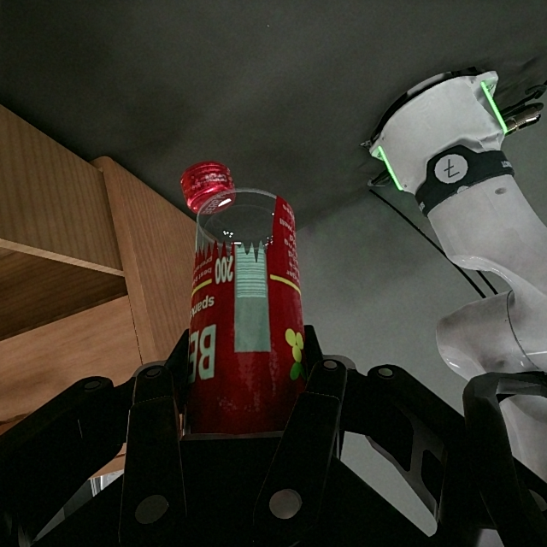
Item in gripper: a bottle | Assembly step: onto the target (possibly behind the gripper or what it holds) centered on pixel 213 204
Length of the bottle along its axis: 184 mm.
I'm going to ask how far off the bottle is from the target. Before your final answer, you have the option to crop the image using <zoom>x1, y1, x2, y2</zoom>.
<zoom>140, 180, 380, 420</zoom>
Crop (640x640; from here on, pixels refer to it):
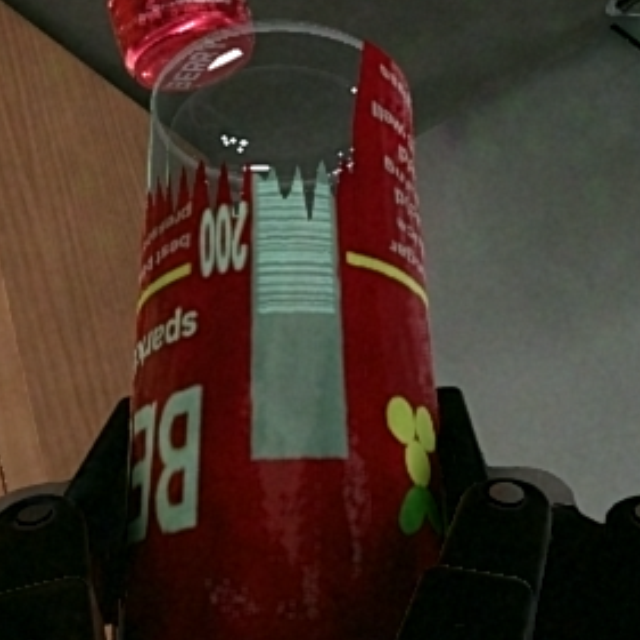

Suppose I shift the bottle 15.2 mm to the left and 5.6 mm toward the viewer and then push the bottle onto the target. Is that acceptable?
Not yet. Swing the bottle's rear end 13.8 degrees to the right and 16.9 degrees away from the viewer, pivoting on its leading end. Then make that move, and push it straight on.

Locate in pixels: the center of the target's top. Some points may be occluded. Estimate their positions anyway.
(195, 65)

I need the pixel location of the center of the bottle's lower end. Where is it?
(281, 99)

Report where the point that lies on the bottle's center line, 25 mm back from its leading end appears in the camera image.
(282, 198)

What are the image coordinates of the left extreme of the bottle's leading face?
(166, 110)

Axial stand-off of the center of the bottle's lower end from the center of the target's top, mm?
10.1 mm

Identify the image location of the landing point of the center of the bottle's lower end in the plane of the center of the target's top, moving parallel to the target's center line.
(268, 57)
